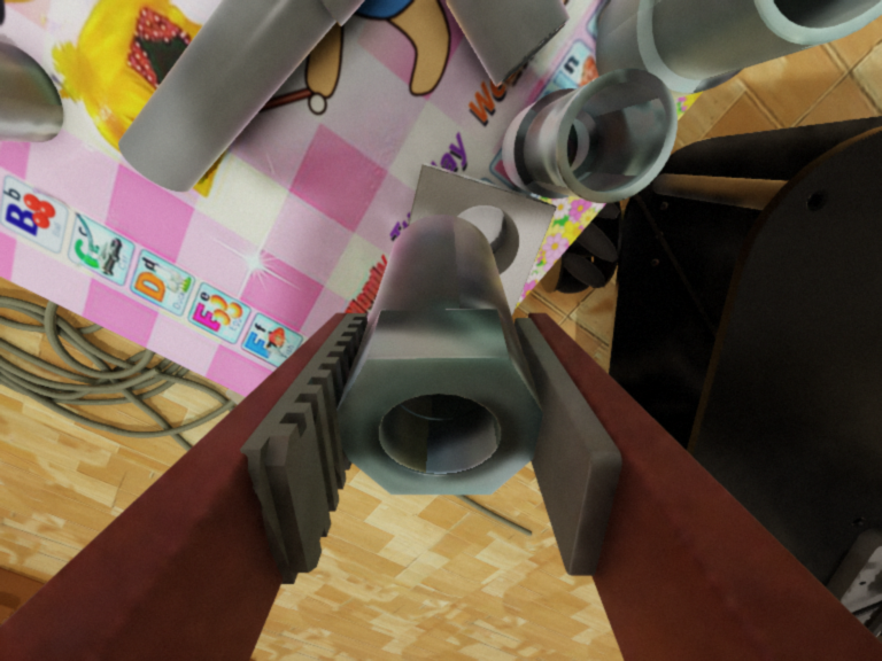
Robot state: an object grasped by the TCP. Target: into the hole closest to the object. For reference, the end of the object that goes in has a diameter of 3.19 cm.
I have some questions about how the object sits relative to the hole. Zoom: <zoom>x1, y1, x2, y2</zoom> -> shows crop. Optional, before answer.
<zoom>340, 50, 800, 510</zoom>
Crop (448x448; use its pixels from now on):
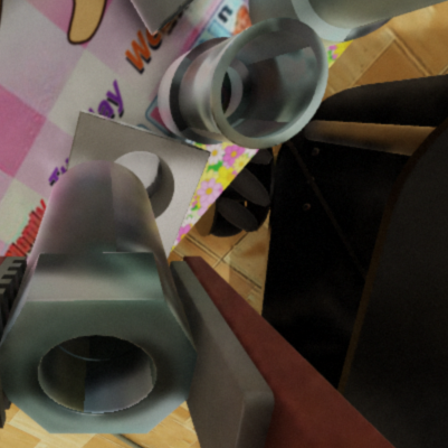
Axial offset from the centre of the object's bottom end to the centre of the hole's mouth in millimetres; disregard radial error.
Unclear when looking along the axis: roughly 54 to 72 mm. A look from the side would help.
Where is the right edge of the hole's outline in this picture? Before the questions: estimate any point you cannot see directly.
(174, 189)
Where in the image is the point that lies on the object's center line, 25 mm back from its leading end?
(98, 252)
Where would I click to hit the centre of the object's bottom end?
(99, 211)
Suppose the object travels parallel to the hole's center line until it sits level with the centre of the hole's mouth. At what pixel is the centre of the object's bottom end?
(100, 176)
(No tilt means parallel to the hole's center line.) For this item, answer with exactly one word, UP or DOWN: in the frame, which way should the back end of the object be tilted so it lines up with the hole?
UP
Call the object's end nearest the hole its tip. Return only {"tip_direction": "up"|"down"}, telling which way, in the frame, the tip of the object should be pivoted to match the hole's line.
{"tip_direction": "down"}
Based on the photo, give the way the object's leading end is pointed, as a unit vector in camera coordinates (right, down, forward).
[0.01, -0.57, 0.82]
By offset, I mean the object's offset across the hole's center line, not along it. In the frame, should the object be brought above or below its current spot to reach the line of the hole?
Below
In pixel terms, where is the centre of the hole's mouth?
(138, 189)
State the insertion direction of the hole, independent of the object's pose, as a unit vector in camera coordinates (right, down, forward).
[0.01, -0.44, 0.90]
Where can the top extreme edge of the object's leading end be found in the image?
(99, 160)
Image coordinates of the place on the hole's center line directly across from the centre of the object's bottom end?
(155, 229)
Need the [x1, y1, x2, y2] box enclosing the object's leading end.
[48, 160, 149, 254]
